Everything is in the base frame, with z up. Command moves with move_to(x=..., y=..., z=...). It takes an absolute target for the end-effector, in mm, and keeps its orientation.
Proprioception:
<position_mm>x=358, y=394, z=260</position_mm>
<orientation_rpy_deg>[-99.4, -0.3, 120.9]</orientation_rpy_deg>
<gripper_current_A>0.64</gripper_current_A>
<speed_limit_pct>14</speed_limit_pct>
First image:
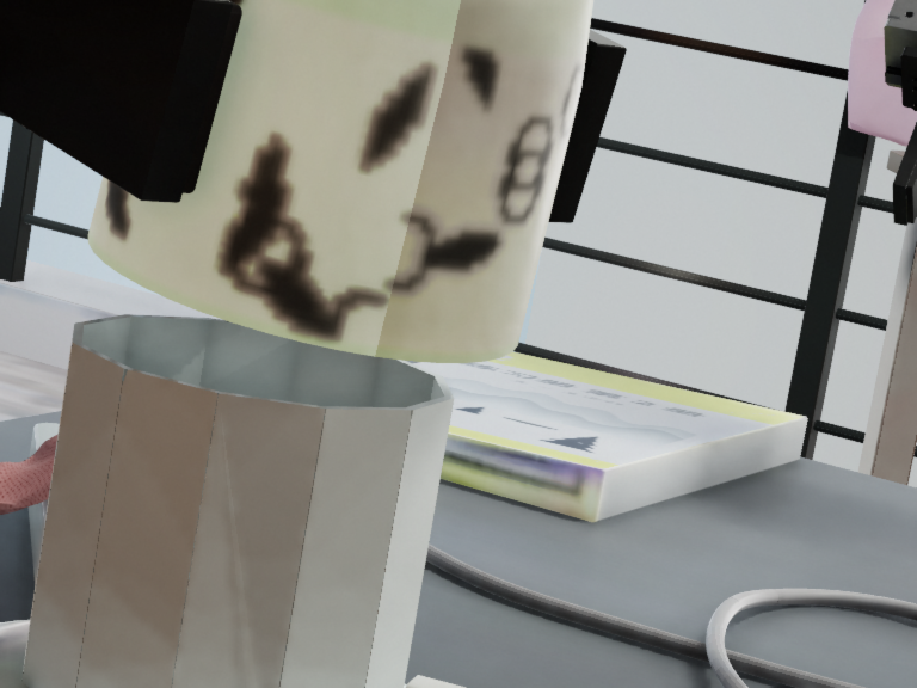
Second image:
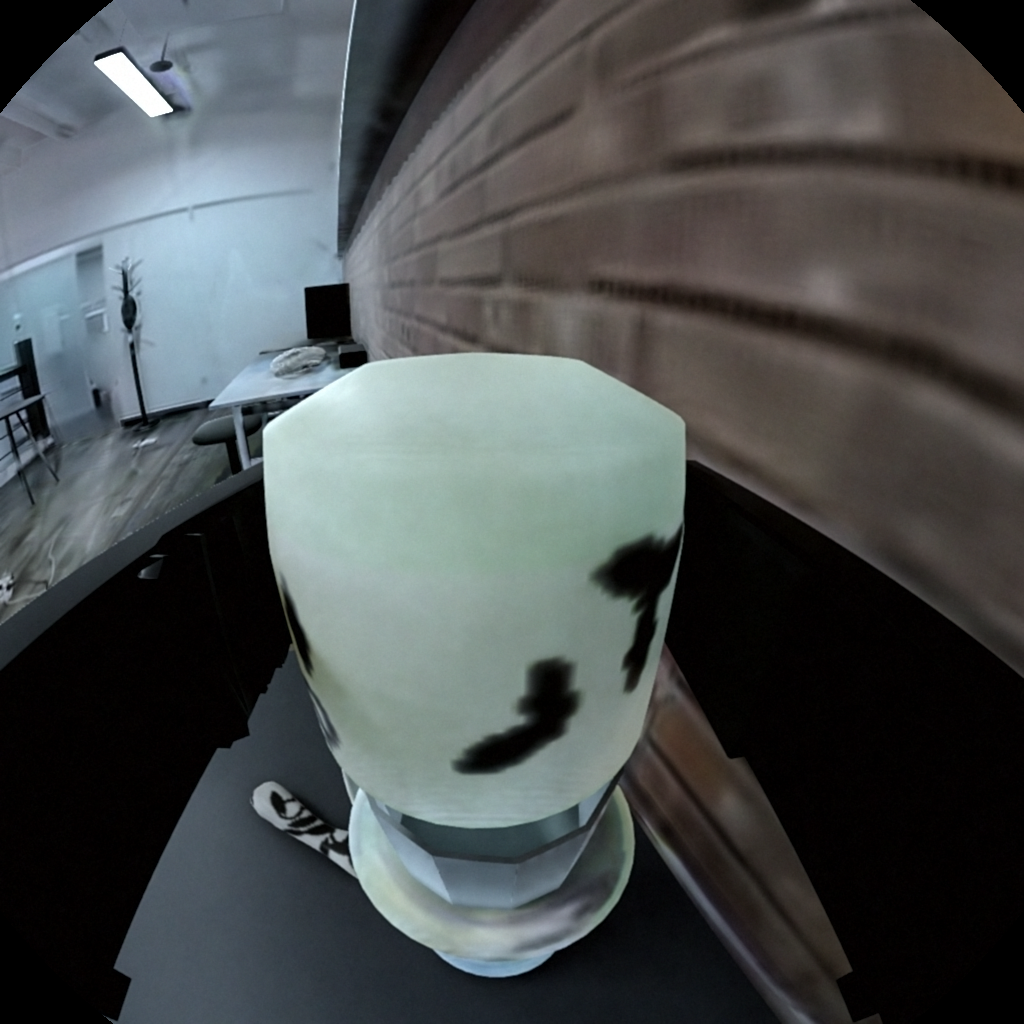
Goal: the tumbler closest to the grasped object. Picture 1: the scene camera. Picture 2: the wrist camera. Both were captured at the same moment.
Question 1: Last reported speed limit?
14%
